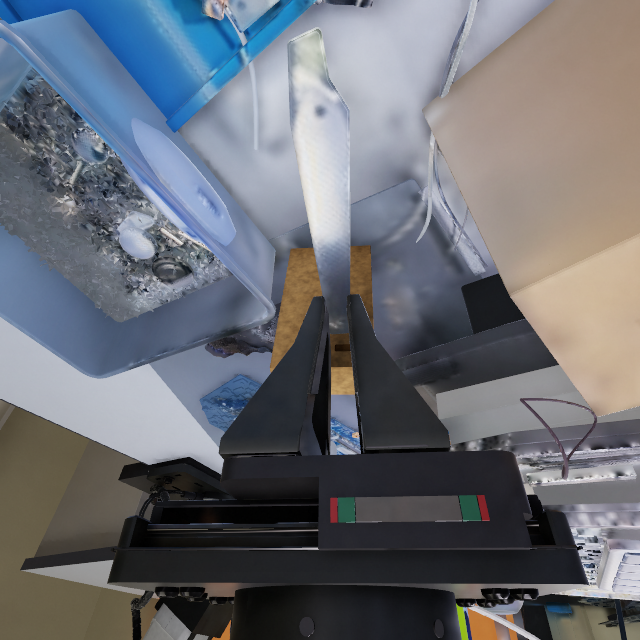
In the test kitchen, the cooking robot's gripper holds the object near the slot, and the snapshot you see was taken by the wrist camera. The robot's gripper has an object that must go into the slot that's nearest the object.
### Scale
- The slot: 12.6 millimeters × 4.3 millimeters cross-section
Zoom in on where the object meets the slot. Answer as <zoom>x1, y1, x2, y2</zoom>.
<zoom>260, 250, 400, 390</zoom>
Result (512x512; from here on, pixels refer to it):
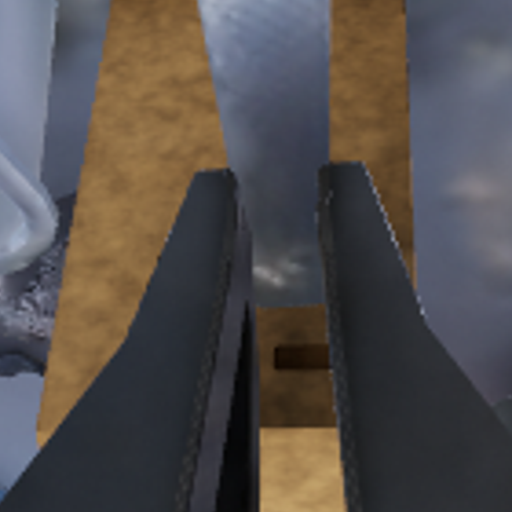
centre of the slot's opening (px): (320, 357)
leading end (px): (292, 302)
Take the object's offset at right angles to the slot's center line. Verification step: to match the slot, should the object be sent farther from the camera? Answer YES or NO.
YES
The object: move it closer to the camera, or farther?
Farther
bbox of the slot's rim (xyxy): [272, 344, 368, 371]
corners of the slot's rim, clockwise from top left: (273, 345), (368, 344), (368, 370), (272, 371)
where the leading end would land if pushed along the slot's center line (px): (299, 370)
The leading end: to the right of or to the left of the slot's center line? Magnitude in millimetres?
left, 2.9 mm
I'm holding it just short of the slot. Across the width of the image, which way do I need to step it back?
To the right.
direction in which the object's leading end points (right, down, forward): [0.09, 0.60, 0.79]
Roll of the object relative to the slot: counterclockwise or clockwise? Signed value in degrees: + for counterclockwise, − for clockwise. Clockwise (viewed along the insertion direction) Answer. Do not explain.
+4
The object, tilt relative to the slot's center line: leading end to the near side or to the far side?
far side
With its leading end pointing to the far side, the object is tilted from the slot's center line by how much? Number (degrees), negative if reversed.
+5
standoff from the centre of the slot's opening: 13.7 mm
